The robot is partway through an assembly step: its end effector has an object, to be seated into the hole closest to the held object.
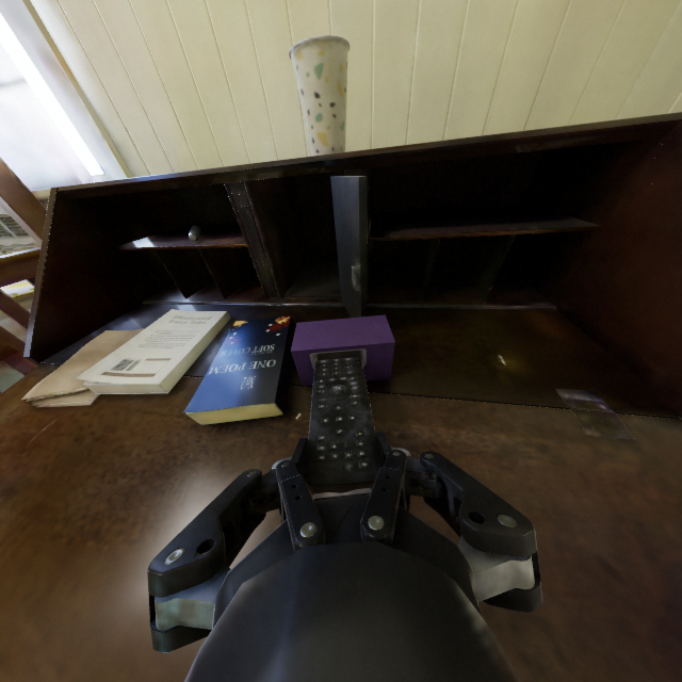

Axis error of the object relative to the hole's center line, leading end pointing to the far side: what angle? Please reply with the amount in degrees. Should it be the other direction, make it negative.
4

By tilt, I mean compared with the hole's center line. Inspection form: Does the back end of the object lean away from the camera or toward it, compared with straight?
The back end leans 4° toward the camera.

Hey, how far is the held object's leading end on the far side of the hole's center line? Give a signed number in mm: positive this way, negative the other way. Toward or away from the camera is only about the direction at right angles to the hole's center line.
3

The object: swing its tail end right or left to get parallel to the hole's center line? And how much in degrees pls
0°

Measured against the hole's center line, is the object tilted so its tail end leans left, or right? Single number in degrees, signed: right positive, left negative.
0

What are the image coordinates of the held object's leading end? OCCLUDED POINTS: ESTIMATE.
[338, 364]

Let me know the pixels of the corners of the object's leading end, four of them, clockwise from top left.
[316, 360], [359, 356], [359, 369], [319, 372]

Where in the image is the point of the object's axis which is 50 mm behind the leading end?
[340, 396]

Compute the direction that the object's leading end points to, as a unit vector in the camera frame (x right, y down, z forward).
[-0.04, -0.59, 0.80]

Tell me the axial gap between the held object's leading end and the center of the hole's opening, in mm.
6 mm

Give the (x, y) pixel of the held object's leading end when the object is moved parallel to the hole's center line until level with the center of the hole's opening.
[338, 361]

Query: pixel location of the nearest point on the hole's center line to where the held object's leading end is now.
[338, 363]
